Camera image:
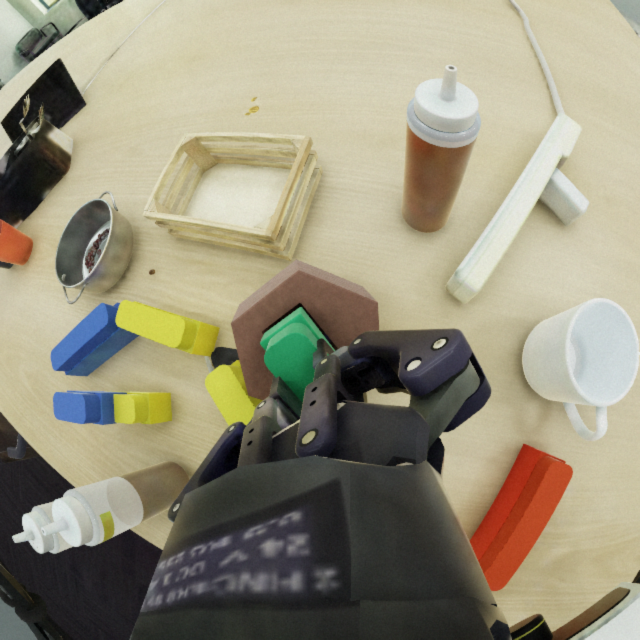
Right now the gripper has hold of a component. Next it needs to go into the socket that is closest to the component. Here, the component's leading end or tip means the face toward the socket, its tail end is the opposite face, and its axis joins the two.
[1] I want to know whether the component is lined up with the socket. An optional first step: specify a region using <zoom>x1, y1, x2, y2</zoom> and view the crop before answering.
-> <zoom>200, 230, 390, 420</zoom>
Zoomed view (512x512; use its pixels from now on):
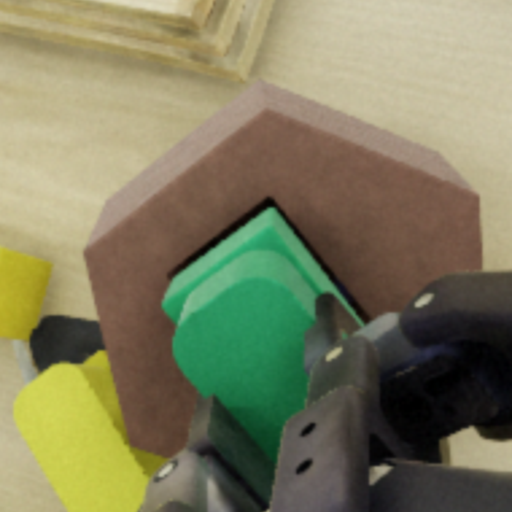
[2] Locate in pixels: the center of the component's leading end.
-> (298,342)
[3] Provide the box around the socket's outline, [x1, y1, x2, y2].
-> [164, 194, 418, 445]
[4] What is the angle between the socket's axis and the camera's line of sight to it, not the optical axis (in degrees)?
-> 26 deg
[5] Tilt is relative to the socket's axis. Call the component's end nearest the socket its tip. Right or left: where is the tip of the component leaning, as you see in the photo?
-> right
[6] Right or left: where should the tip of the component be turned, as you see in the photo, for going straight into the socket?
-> left
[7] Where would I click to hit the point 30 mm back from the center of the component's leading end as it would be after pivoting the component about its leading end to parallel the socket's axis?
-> (309,403)
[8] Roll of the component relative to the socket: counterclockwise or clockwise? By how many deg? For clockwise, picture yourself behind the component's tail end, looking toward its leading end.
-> clockwise, 1 deg
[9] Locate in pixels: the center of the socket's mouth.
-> (296,328)
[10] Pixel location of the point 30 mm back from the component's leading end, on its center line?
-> (300,393)
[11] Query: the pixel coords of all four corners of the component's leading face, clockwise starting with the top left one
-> (169,280), (272,205), (421,399), (322,463)
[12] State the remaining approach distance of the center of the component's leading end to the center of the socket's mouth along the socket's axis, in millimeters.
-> 9.1 mm
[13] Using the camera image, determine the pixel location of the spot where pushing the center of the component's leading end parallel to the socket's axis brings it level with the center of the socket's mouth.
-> (296,326)
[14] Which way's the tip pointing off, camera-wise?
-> Away from the camera.
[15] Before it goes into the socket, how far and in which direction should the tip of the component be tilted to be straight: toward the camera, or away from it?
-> 5° toward the camera
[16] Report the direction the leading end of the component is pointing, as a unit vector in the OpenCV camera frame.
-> [-0.04, -0.26, 0.97]
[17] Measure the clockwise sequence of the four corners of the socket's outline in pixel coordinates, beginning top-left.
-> (164,275), (270,194), (418,377), (320,445)
